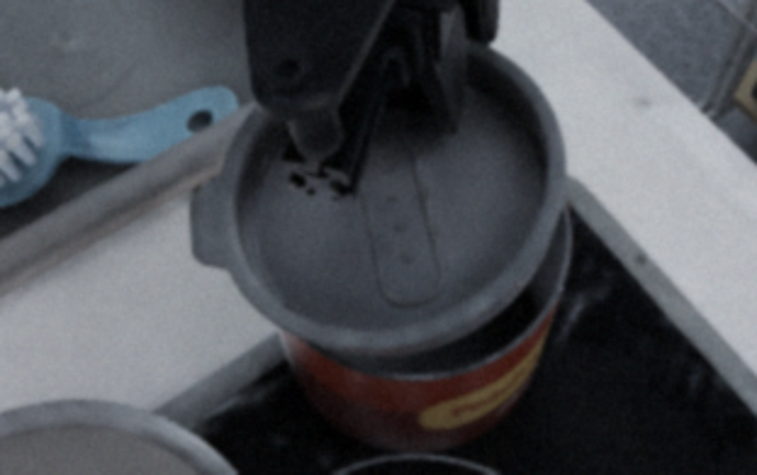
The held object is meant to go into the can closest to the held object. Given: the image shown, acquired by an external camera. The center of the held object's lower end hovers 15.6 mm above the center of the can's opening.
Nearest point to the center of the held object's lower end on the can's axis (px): (410, 186)
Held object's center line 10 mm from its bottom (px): (382, 173)
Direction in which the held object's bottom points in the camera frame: [0.27, 0.57, 0.78]
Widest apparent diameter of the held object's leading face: 325 px
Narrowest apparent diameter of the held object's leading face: 278 px
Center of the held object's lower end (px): (396, 199)
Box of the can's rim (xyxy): [259, 97, 566, 373]
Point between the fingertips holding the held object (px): (421, 71)

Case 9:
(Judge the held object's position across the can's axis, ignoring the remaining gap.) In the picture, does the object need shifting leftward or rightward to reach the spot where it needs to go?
It needs shifting rightward.
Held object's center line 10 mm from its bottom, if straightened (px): (395, 173)

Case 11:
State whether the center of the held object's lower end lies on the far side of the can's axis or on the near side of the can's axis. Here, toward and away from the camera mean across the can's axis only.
Near side
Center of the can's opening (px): (411, 223)

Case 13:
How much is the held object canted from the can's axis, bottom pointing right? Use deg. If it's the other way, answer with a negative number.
13.1

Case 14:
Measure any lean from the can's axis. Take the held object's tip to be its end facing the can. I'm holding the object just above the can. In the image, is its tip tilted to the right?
Yes
